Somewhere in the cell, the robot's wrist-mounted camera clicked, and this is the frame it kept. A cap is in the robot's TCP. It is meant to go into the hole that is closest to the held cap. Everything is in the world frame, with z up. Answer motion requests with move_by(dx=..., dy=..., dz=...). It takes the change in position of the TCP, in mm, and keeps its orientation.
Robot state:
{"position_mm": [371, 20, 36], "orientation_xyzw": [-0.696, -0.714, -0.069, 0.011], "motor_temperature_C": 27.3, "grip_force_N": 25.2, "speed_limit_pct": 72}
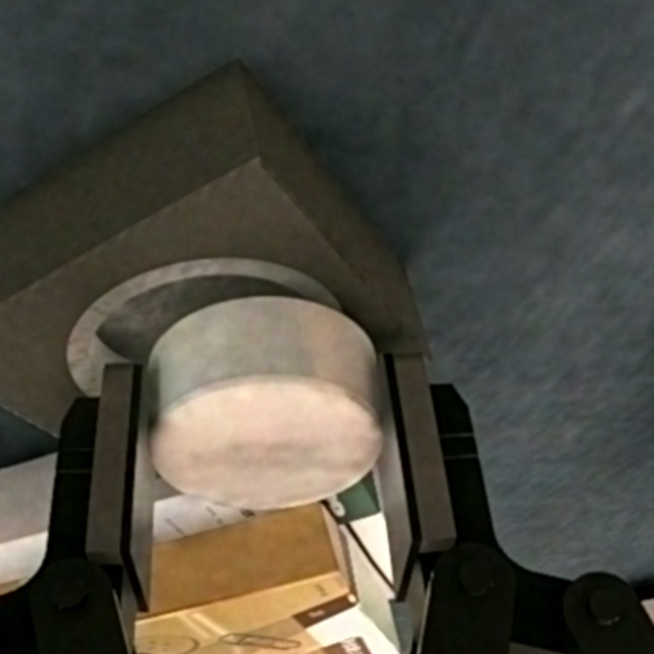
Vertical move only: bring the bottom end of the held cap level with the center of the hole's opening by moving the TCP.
move_by(dx=0, dy=0, dz=-3)
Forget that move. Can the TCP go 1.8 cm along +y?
move_by(dx=0, dy=18, dz=0)
